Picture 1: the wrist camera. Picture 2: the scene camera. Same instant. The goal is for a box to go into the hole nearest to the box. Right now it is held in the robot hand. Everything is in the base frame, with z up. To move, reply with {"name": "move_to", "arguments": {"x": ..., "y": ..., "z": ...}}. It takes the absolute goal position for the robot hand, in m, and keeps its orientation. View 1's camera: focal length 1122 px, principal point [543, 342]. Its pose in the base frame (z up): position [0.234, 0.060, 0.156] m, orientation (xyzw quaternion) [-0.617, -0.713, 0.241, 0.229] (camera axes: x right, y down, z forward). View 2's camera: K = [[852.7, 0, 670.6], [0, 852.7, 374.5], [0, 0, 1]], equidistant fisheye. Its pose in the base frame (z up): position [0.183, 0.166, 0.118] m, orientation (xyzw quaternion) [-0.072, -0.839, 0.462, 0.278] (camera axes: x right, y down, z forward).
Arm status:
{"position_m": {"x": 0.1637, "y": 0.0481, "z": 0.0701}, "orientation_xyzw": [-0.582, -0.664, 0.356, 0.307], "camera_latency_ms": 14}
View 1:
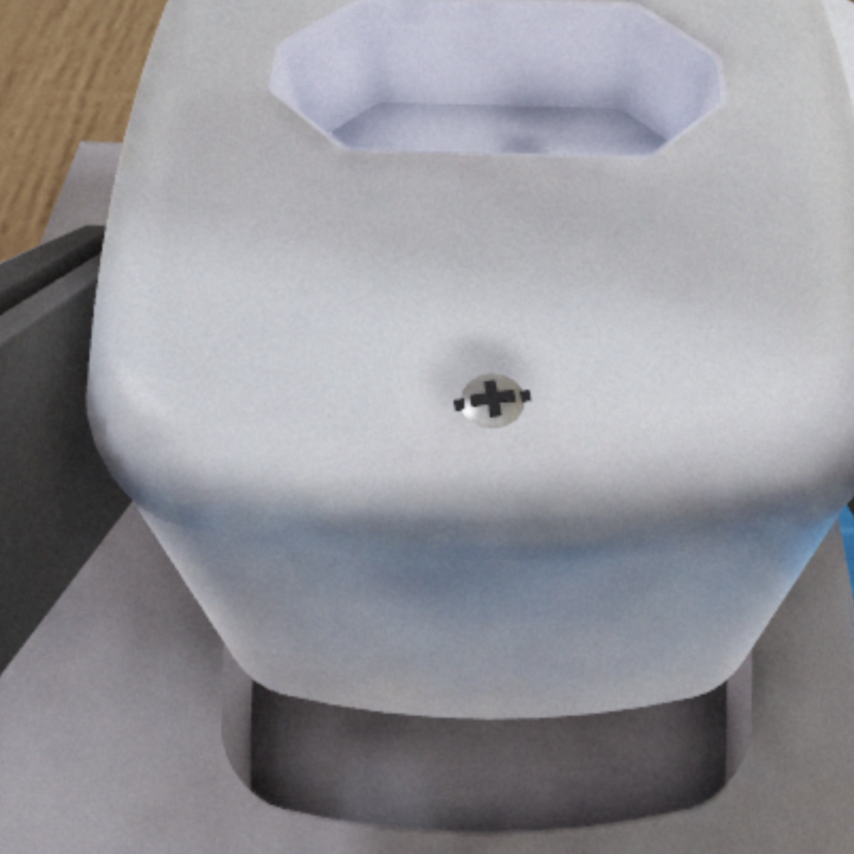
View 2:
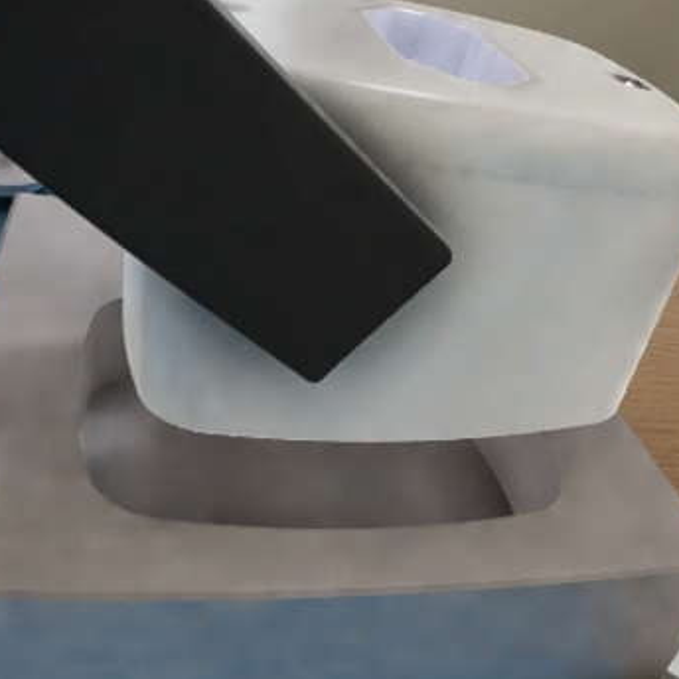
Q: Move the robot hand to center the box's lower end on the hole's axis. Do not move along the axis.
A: {"name": "move_to", "arguments": {"x": 0.1691, "y": 0.0485, "z": 0.0701}}
